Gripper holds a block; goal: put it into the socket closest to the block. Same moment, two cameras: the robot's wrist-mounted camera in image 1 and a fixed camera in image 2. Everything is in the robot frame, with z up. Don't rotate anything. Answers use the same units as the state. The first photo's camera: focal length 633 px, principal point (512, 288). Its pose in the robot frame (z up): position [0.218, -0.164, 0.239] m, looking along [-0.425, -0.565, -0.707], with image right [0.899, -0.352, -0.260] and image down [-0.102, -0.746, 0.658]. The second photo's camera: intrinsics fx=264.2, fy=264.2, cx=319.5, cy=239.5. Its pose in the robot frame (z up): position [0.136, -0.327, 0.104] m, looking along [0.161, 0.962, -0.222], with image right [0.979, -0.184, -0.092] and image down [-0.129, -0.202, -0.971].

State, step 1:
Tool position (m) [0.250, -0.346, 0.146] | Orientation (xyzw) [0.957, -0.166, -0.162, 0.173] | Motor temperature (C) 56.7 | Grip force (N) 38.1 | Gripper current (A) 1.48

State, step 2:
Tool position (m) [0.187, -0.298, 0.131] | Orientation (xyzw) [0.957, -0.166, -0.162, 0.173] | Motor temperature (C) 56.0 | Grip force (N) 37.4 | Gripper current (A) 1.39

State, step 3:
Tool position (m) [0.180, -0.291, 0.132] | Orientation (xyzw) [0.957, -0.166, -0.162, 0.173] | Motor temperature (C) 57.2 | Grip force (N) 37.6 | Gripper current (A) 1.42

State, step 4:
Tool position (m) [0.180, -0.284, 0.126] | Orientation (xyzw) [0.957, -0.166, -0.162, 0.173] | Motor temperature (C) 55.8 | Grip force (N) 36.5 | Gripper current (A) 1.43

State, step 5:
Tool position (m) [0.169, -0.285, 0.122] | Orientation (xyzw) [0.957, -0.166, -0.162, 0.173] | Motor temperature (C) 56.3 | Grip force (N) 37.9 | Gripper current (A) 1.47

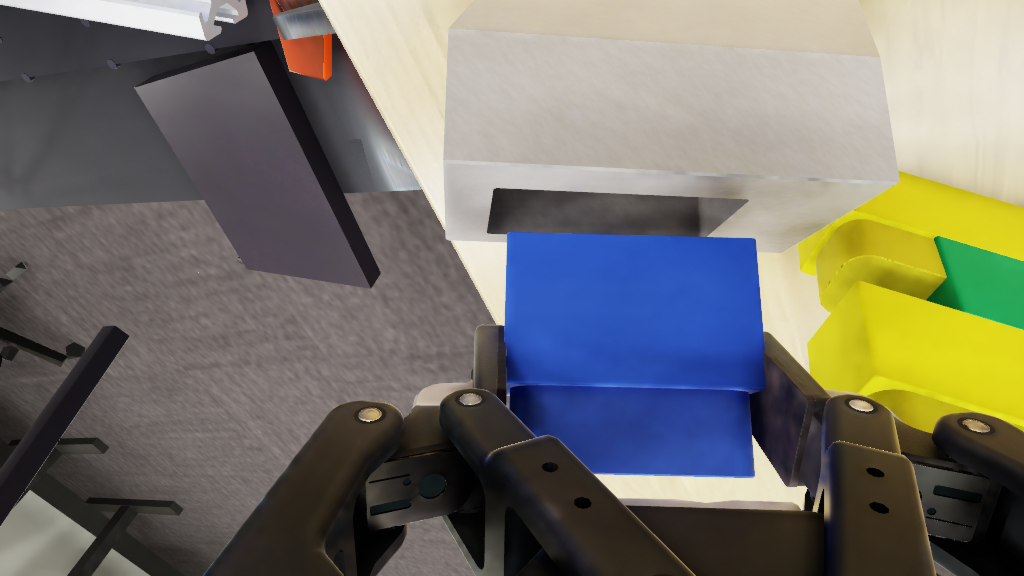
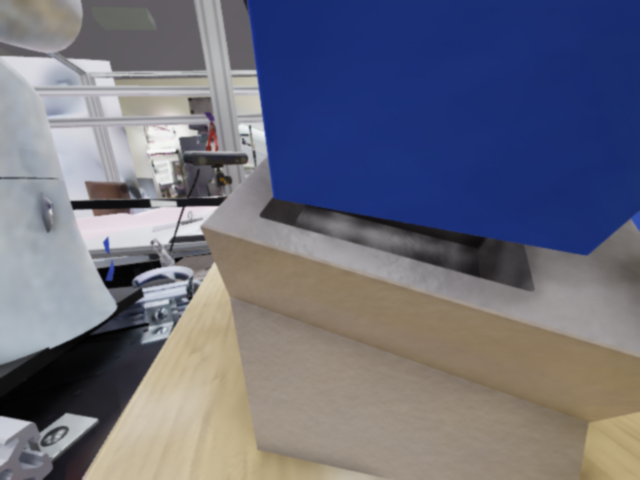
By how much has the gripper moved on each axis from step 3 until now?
[-0.011, 0.006, -0.010]

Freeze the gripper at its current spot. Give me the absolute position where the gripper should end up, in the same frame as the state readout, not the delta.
[0.169, -0.285, 0.122]

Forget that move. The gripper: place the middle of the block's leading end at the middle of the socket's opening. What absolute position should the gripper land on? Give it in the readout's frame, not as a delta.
[0.167, -0.277, 0.116]
